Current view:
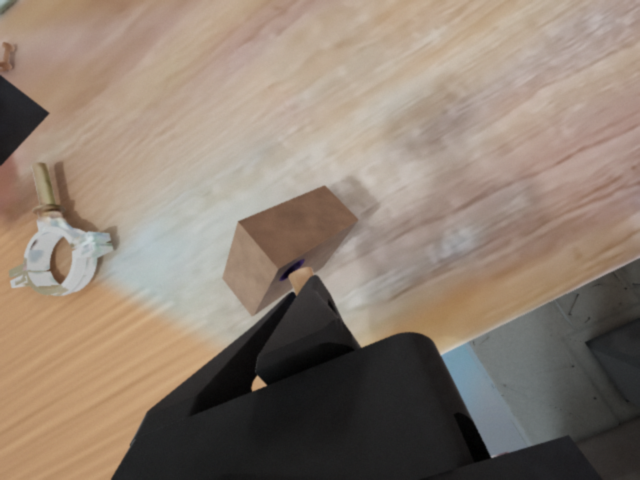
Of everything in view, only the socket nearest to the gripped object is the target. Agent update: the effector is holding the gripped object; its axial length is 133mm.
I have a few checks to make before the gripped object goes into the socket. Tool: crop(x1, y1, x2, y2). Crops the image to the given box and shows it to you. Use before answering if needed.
crop(240, 210, 340, 310)
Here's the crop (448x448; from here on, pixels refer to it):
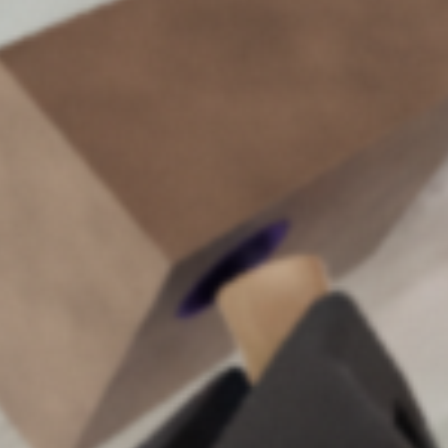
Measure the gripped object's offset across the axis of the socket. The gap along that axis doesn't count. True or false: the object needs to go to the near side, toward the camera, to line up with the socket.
False
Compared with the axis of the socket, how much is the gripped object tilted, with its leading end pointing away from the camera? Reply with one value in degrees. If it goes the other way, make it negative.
+4
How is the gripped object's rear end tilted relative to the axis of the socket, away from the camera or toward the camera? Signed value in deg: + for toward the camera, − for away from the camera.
+4
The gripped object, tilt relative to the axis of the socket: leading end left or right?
right
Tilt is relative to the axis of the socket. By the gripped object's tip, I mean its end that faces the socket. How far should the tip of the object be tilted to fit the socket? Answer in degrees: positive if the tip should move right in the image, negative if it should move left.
-20°
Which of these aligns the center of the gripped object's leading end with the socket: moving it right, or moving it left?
left
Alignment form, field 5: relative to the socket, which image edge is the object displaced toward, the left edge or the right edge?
Right edge
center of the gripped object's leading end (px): [269, 278]
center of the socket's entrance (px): [234, 269]
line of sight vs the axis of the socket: 78 degrees
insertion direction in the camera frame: [-0.66, -0.72, 0.23]
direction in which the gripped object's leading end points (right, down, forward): [-0.36, -0.88, 0.32]
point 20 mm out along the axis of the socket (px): [350, 404]
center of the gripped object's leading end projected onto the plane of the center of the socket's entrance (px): [240, 244]
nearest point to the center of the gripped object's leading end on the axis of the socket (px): [262, 301]
